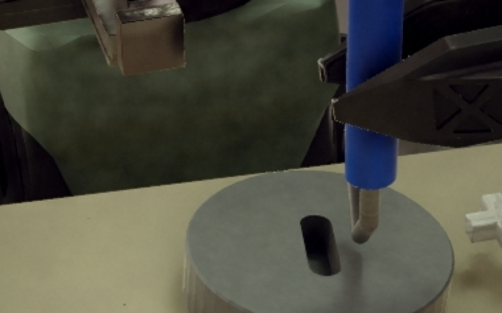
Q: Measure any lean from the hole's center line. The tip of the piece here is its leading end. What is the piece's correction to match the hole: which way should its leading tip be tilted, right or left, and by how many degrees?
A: Left, 5 degrees
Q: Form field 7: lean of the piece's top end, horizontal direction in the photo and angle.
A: Left, 5°
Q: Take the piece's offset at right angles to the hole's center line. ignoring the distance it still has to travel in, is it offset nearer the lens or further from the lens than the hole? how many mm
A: nearer the lens, 1 mm
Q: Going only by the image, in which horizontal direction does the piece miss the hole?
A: Rightward
